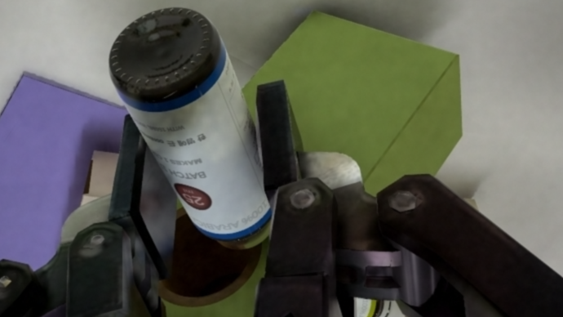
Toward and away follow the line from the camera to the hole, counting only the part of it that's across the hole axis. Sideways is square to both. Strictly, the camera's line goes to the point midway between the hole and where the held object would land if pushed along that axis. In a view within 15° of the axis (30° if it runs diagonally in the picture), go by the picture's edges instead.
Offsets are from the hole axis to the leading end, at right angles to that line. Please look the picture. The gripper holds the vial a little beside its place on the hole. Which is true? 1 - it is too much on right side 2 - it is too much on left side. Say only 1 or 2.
1
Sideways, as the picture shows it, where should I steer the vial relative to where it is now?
Further left
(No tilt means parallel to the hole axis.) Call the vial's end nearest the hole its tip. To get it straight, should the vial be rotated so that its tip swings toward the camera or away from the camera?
Toward the camera
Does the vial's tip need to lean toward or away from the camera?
It needs to lean toward the camera.
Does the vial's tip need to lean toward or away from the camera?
It needs to lean toward the camera.
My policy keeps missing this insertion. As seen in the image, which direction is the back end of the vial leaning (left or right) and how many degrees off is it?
Left, 2 degrees
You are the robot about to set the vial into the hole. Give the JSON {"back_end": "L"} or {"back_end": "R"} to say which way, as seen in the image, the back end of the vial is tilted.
{"back_end": "L"}
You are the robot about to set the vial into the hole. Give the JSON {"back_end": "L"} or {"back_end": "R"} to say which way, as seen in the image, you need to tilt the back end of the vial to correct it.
{"back_end": "R"}
